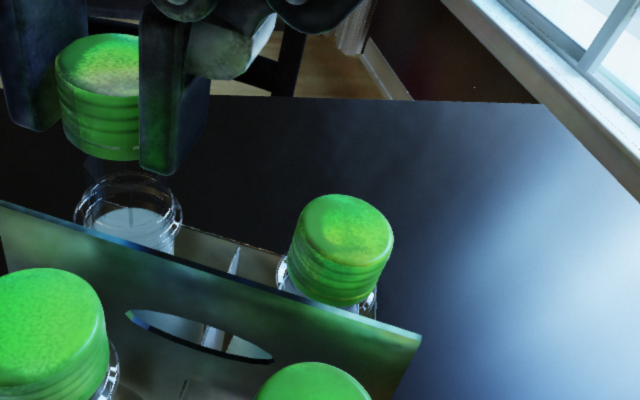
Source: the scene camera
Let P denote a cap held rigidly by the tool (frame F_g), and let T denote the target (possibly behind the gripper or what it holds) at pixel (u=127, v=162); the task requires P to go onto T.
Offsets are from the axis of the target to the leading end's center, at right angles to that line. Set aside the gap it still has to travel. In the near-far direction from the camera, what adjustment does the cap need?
Move it farther from the camera.
